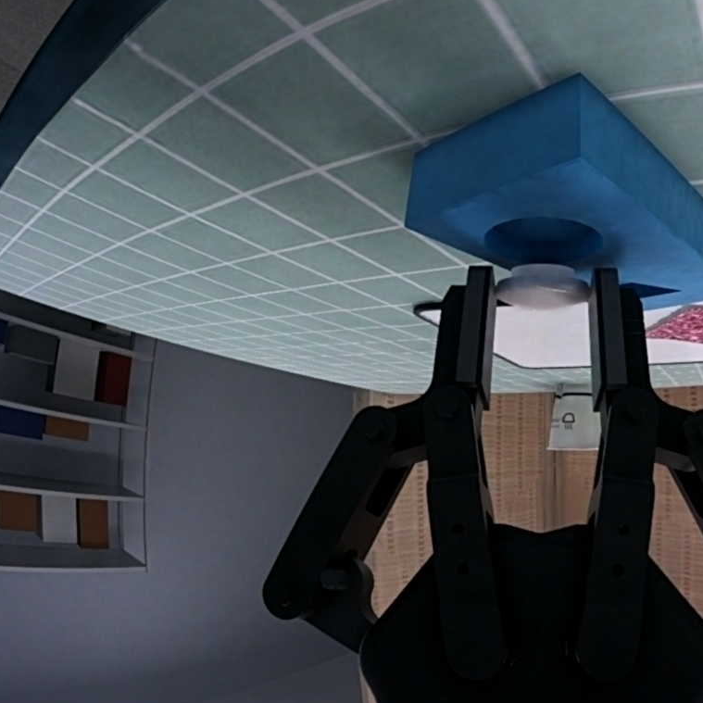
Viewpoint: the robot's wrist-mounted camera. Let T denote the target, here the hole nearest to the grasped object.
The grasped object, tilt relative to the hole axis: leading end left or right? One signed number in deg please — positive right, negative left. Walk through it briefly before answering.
Leading end at (542, 270)
10 mm back along its center line: (542, 303)
If it were straight, that would be at (542, 302)
The difference has a component of 0.2 px right
At about 3.34 px/mm, that's 0.2 / 3.34 = 0.1 mm
Its back end leans asin(0.1 / 10) = 1° that way, so its leading end points left
Answer: -1

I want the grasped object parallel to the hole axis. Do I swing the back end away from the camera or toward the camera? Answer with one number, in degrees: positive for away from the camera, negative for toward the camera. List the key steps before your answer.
If it were straight, the grasped object would be seen about 71° from end-on
It's seen about 78° from end-on
Its back end leans 78 - 71 = 7° away from the camera, so its leading end points toward the camera
Answer: -7

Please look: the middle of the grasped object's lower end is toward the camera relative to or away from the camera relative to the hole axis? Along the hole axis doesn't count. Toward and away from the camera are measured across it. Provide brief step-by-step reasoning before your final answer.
Leading end at (542, 270), hole at (543, 242)
Gap along the axis ≈ 2.4 mm
Pushed straight in, it lands at (543, 263)
Its miss has a component of 20.8 px away from the camera
Scale that way ≈ 1.25 px/mm
Offset = 20.8 / 1.25 = 16.6 mm
Answer: Away

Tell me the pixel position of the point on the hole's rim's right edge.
(603, 244)

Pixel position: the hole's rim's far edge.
(542, 263)

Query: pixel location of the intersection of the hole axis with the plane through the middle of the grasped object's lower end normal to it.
(543, 250)
